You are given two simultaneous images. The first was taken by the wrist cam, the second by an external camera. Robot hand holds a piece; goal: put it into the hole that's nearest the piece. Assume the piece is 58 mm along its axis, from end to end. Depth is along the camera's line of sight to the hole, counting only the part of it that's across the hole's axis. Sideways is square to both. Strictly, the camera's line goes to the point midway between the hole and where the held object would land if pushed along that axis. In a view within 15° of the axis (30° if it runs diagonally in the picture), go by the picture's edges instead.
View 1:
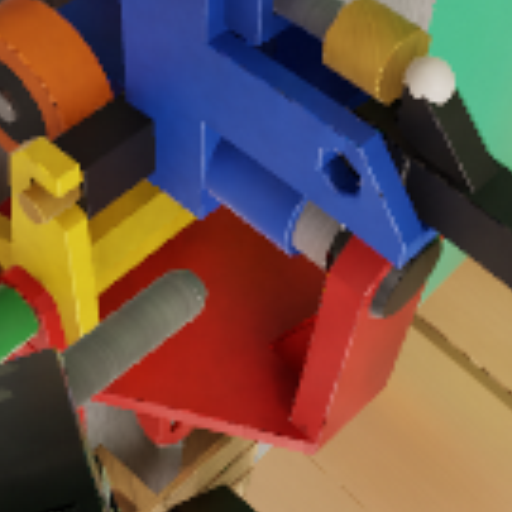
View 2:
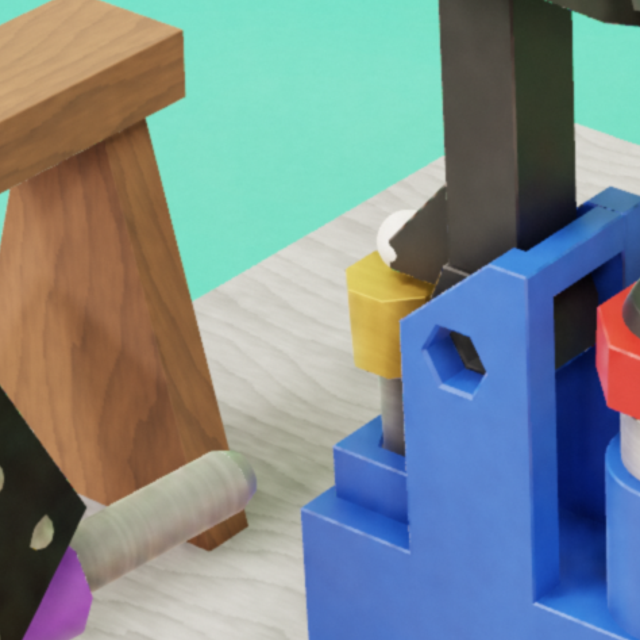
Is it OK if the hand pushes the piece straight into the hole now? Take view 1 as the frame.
Not yet. Swing the piece's rear end 5° farther from the camera, pivoting on its leading end. Move the piece 4 mm farther from the camera. Then guide it straight in.
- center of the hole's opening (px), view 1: (339, 173)
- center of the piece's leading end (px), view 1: (192, 285)
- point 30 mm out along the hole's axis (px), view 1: (218, 267)
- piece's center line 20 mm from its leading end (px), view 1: (99, 357)
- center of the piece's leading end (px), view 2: (239, 473)
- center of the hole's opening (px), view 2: (454, 362)
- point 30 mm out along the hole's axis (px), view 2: (300, 465)
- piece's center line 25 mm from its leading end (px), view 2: (84, 557)
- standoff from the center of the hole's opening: 37 mm
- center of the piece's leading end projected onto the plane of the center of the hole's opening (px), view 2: (433, 345)
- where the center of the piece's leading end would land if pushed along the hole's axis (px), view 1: (347, 164)
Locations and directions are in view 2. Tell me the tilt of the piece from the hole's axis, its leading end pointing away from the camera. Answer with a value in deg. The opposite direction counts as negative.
-2
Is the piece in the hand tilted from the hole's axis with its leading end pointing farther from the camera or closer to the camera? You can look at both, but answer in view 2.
closer
